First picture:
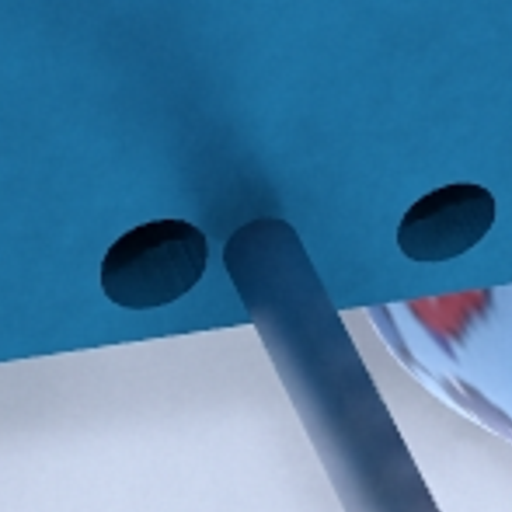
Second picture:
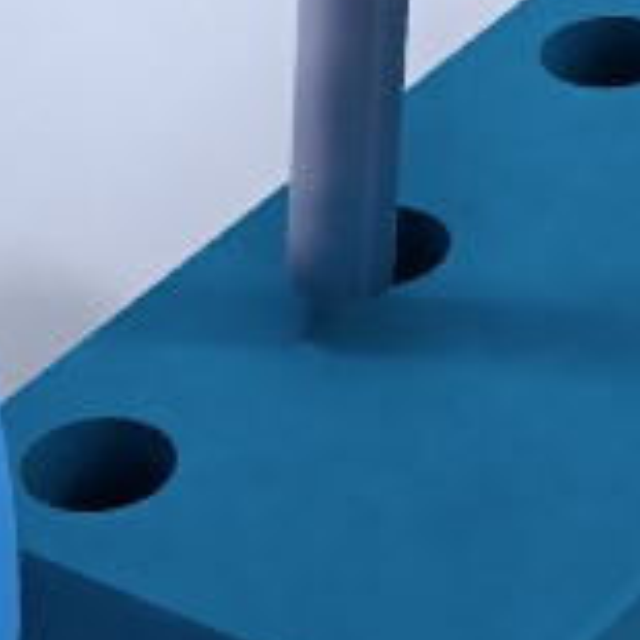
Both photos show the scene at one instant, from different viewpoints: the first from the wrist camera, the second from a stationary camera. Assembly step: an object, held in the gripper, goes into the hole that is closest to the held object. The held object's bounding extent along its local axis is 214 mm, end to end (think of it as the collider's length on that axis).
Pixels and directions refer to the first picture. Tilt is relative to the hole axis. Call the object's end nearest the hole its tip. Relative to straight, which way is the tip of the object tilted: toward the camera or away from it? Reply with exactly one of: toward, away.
away

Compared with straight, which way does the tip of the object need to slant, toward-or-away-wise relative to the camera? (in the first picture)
Toward the camera

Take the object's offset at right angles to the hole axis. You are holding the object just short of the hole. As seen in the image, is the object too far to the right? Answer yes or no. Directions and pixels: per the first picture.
Yes

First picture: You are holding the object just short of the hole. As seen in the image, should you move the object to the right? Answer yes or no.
No

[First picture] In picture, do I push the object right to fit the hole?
No
